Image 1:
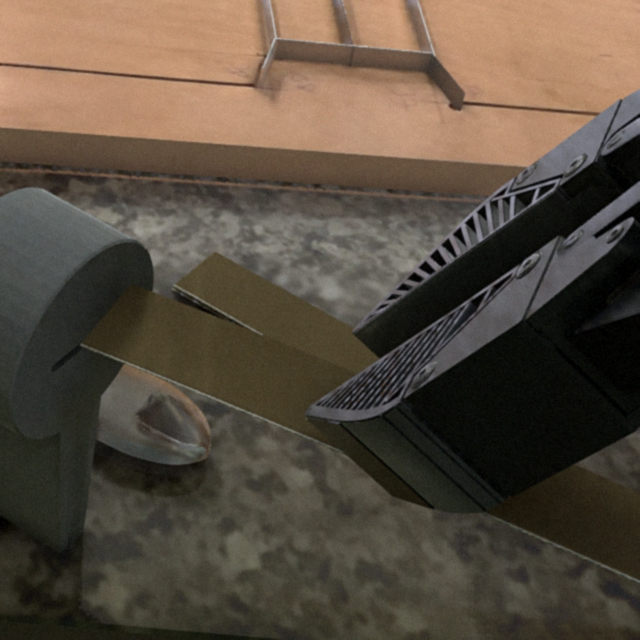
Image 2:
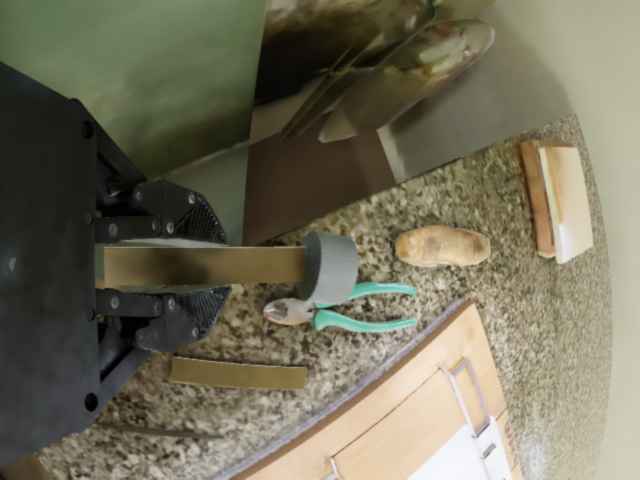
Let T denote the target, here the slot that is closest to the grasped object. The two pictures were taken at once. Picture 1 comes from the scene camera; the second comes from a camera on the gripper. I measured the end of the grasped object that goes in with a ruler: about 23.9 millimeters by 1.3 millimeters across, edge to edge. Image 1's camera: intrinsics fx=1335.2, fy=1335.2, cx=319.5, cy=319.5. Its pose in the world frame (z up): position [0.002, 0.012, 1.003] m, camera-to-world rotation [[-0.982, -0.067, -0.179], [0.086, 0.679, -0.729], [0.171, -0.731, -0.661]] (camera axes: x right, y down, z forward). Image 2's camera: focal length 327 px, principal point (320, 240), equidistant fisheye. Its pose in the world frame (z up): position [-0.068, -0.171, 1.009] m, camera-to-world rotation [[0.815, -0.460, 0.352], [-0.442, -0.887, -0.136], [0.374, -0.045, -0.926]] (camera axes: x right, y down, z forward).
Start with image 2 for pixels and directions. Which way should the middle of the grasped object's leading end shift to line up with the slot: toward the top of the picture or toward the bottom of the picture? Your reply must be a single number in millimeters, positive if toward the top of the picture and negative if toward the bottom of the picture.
-1

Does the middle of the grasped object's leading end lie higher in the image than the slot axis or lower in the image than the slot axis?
Higher

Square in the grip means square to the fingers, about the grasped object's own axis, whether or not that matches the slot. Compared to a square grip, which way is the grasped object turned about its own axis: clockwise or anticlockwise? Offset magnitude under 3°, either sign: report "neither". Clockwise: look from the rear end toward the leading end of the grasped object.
neither
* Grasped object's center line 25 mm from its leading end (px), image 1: (206, 356)
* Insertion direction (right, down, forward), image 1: [-0.84, -0.46, 0.29]
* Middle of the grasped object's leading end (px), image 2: (306, 263)
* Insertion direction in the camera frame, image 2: [0.92, 0.16, 0.36]
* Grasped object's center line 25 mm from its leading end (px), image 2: (270, 264)
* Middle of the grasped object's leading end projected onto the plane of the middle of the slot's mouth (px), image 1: (87, 303)
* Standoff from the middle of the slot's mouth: 5 mm
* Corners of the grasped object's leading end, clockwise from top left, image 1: (131, 283), (131, 286), (80, 346), (80, 343)
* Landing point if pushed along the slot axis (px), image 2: (313, 264)
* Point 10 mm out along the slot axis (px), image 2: (294, 263)
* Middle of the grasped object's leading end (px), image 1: (106, 314)
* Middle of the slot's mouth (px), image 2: (307, 265)

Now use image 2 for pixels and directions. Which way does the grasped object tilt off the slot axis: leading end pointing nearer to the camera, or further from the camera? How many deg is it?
0°
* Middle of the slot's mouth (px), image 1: (86, 341)

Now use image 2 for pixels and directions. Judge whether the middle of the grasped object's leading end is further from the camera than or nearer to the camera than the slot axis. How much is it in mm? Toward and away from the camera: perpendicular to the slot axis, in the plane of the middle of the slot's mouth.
13 mm nearer

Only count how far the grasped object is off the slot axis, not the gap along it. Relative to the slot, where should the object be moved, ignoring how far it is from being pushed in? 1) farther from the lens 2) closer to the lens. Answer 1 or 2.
1

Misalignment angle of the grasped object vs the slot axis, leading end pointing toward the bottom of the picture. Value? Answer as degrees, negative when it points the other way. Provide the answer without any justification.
-9

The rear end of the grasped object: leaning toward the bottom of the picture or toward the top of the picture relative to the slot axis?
Down
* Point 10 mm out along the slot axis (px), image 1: (121, 361)

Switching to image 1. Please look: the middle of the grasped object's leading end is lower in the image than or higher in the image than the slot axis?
Higher

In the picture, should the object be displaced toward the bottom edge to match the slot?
Yes

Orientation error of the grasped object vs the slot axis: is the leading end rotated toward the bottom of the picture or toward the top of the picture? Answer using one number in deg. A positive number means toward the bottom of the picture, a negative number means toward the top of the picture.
7

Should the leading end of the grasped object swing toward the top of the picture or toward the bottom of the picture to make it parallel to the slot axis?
Up

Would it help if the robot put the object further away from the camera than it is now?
Yes
